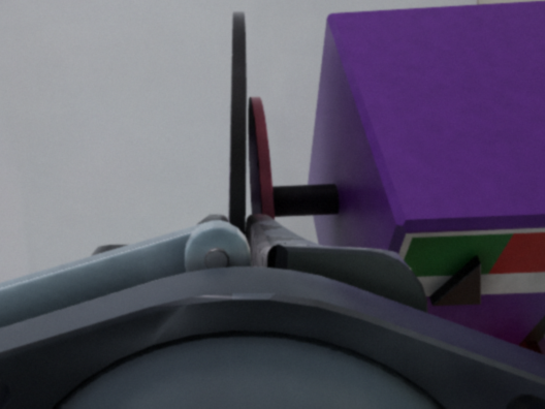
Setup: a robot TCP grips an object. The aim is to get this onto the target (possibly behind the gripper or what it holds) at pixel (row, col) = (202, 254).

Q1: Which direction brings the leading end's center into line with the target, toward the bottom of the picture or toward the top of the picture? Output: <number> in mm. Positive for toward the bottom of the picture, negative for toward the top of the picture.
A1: 0.0

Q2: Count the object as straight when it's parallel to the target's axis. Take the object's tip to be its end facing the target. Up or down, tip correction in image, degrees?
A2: Up 4°

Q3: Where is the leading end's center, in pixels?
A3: (239, 202)

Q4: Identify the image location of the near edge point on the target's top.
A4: (260, 202)

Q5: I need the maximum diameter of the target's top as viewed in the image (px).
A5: 221

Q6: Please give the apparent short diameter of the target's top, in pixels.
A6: 10

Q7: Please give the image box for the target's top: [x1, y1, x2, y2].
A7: [247, 96, 264, 317]

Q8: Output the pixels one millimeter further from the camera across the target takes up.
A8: 0.1

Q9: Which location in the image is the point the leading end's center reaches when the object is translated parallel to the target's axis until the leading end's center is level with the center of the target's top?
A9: (254, 202)

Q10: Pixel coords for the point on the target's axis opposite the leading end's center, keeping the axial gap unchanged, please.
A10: (239, 203)
